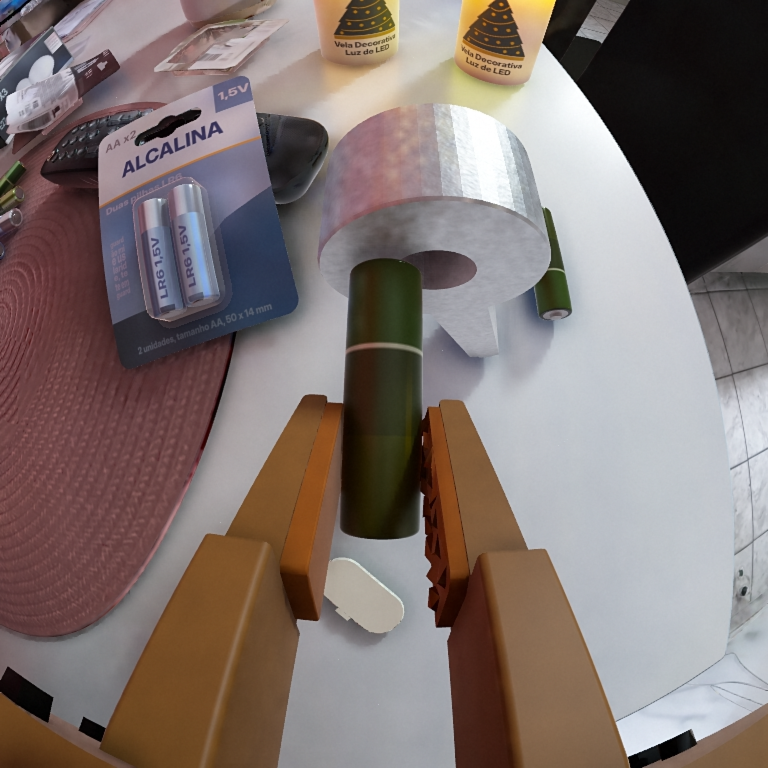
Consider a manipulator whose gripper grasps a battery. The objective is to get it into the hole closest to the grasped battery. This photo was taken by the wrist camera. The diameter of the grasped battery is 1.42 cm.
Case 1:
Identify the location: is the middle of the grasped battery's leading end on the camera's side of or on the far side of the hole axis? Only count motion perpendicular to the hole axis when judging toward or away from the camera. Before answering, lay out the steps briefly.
Leading end at (386, 267), hole at (435, 271)
Gap along the axis ≈ 0.8 mm
Pushed straight in, it lands at (386, 263)
Its miss has a component of 8.5 px towards the camera
Scale that way ≈ 2.35 px/mm
Offset = 8.5 / 2.35 = 3.6 mm
So: camera's side

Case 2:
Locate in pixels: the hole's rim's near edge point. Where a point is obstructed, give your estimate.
(437, 250)

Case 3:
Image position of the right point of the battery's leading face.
(419, 267)

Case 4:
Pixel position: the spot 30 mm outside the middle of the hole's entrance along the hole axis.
(439, 417)

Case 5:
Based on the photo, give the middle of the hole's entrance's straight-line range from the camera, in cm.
8.0 cm

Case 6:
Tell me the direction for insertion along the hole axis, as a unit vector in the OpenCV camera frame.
[0.01, -0.98, 0.20]

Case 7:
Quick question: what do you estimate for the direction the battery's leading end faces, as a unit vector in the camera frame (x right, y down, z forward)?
[0.02, -0.98, 0.18]

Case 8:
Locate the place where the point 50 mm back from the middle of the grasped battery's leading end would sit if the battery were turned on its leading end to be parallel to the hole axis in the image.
(383, 532)
